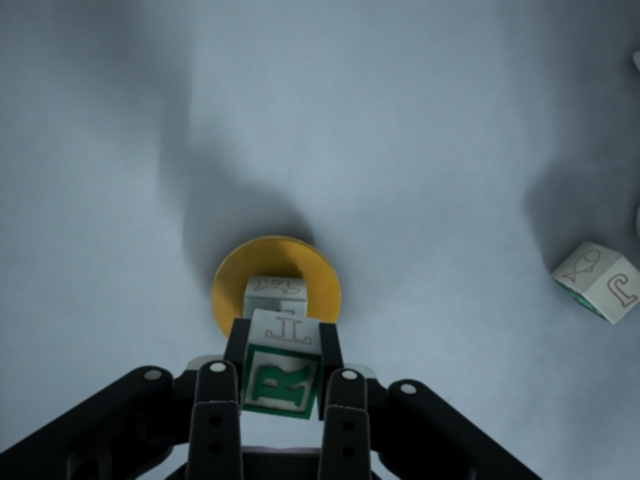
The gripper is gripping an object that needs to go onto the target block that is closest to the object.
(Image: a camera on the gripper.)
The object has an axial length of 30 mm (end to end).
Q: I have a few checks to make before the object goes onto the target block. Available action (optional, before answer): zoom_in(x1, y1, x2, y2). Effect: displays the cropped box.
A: zoom_in(200, 250, 360, 410)
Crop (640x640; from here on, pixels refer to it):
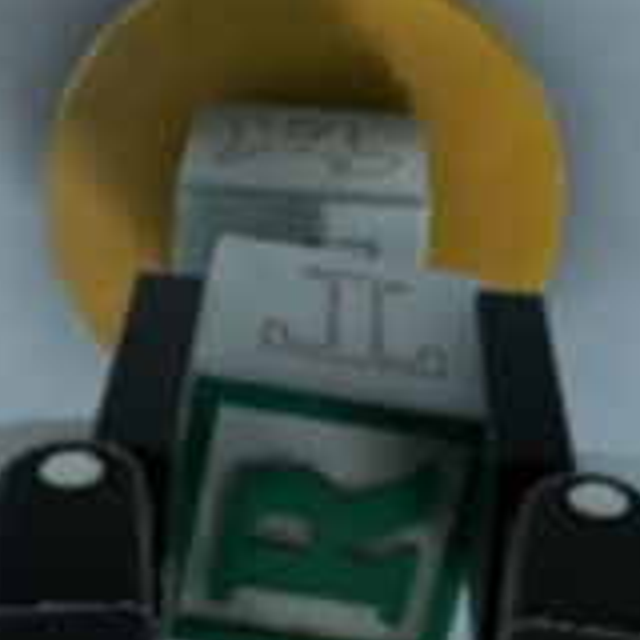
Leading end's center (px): (330,372)
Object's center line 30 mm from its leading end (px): (322,532)
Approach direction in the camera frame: [-0.06, -0.25, 0.97]
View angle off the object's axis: 30 degrees
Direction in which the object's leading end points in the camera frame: [-0.06, -0.28, 0.96]
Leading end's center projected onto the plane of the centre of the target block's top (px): (332,313)

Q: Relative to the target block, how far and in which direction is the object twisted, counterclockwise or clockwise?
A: It's twisted 7° clockwise.

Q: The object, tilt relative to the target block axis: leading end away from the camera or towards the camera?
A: Towards

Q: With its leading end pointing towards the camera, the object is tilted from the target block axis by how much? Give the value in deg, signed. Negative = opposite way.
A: +2

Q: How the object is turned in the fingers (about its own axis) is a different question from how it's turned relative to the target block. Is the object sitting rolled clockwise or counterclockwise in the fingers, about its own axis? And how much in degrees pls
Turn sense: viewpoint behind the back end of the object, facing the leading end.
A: Clockwise, 7 degrees

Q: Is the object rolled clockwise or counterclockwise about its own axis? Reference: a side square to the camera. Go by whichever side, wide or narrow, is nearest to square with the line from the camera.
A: Clockwise
